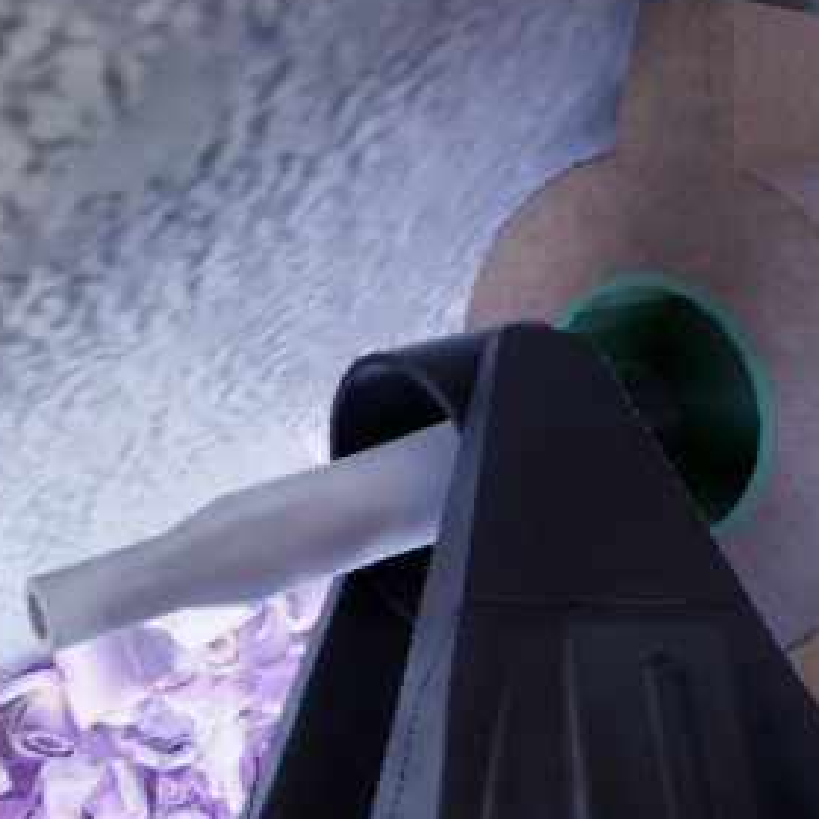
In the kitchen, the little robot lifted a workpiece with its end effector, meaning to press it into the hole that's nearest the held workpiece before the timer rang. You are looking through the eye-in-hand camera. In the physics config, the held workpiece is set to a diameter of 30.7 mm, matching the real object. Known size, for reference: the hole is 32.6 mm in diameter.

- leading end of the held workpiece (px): [639, 415]
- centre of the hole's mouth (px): [646, 413]
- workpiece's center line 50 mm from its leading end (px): [275, 537]
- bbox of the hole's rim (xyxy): [547, 285, 759, 540]
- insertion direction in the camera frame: [0.62, -0.12, 0.77]
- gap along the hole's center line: 1.6 mm
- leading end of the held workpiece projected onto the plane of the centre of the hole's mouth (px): [646, 413]

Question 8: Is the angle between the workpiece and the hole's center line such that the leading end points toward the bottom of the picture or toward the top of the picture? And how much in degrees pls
up, 1.0 degrees

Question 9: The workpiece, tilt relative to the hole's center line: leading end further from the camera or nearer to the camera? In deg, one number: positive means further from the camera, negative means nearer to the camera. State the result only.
-11.0

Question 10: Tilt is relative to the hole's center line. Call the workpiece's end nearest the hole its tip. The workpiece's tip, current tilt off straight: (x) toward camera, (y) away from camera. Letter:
x
